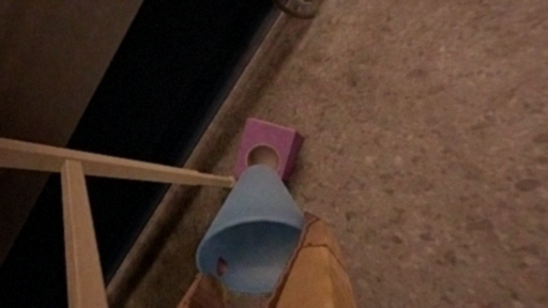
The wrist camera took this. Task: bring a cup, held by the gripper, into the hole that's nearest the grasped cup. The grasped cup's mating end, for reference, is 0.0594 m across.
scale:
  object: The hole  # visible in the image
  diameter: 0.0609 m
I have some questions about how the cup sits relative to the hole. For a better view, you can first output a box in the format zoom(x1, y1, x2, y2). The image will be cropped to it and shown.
zoom(140, 108, 340, 308)
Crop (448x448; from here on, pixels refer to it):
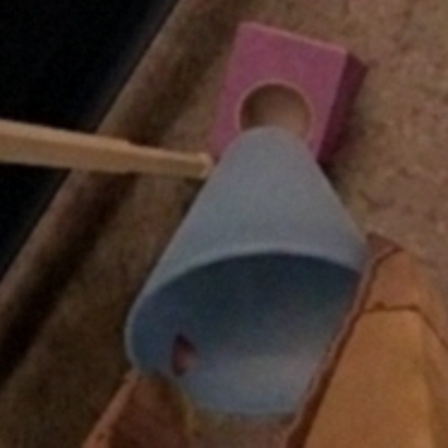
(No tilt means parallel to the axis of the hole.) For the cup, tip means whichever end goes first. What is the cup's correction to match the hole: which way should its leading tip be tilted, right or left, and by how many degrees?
Right, 8 degrees
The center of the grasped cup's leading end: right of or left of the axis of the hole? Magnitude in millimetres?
right, 14.2 mm
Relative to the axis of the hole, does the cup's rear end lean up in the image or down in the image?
down
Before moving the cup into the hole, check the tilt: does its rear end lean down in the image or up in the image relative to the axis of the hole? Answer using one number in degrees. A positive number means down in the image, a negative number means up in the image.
+17
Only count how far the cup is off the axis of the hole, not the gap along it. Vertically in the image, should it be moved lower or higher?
Lower
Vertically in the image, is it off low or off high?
High
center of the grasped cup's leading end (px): (267, 160)
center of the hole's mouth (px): (275, 119)
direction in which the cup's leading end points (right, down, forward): [-0.07, -0.48, 0.87]
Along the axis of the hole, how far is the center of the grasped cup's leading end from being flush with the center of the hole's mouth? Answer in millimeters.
Unclear at this size: roughly 126 to 163 mm. A closer look would help.
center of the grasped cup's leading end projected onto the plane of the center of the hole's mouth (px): (292, 102)
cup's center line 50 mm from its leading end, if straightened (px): (248, 205)
